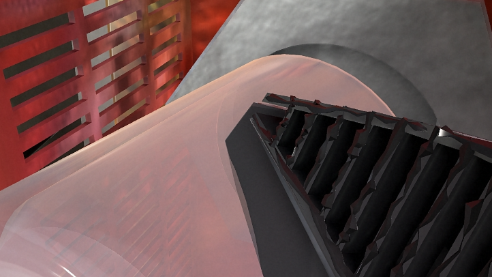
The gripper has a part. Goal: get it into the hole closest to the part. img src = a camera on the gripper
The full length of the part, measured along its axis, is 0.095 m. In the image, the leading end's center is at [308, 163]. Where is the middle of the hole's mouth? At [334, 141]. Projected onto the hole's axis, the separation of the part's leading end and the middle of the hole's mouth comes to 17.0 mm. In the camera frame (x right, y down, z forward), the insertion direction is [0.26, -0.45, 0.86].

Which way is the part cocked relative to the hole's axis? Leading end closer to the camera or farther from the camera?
Farther
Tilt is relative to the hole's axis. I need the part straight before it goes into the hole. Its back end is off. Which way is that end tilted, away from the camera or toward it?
Toward the camera.
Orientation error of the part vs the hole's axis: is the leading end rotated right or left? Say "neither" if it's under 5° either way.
Right
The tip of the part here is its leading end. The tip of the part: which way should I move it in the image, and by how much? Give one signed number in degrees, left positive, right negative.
14°
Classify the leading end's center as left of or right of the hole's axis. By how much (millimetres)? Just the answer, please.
Left, 6 mm
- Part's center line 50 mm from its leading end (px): [219, 246]
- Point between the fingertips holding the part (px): [171, 206]
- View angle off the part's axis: 29°
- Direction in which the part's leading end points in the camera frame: [0.47, -0.27, 0.84]
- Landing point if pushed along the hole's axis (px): [316, 135]
